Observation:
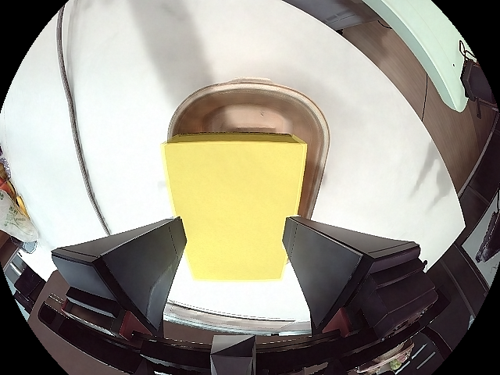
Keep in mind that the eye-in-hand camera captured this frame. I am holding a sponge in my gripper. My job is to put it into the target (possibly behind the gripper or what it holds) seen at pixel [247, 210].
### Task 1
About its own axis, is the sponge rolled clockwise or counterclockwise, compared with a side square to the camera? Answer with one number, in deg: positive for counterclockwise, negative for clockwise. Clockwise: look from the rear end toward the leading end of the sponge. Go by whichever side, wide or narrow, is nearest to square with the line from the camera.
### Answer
3
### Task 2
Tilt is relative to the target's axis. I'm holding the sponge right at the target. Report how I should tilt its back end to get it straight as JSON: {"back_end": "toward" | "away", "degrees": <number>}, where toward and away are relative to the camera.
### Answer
{"back_end": "away", "degrees": 4}
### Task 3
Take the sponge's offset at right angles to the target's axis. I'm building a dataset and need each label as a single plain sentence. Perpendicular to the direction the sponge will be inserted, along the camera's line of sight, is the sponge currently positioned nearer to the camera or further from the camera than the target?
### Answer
It is positioned nearer to the camera.
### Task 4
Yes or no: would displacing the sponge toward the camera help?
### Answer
No
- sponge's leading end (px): [236, 203]
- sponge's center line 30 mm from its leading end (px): [235, 230]
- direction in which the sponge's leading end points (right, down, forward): [-0.04, -0.45, 0.89]
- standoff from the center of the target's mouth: 7.6 mm
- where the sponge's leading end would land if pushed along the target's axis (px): [236, 197]
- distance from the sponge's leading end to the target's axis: 14.3 mm
